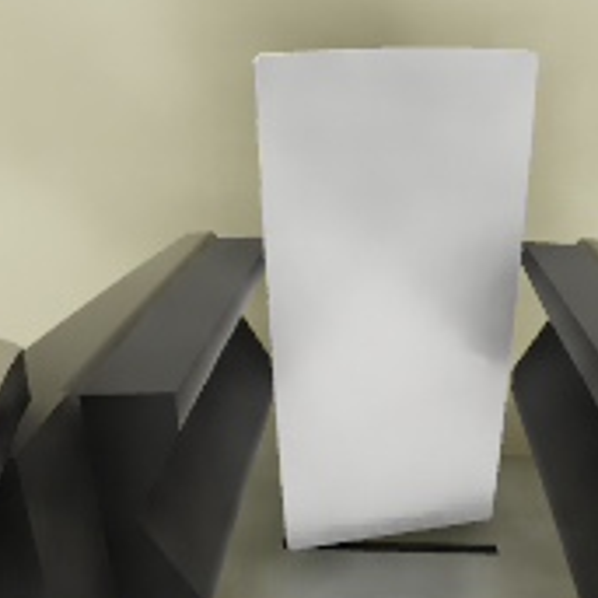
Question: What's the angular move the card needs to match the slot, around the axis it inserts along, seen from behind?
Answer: 14 degrees clockwise
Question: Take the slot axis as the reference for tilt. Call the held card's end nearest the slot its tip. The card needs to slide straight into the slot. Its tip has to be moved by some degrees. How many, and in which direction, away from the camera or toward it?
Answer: 2 degrees, toward the camera.
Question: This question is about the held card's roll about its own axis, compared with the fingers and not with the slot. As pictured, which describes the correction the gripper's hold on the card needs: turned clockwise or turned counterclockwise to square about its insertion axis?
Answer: It needs to be turned clockwise.
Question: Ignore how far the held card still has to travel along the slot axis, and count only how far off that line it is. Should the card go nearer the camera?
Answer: Yes
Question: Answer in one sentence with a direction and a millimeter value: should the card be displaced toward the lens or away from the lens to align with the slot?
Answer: It should be displaced 1.5 mm toward the lens.
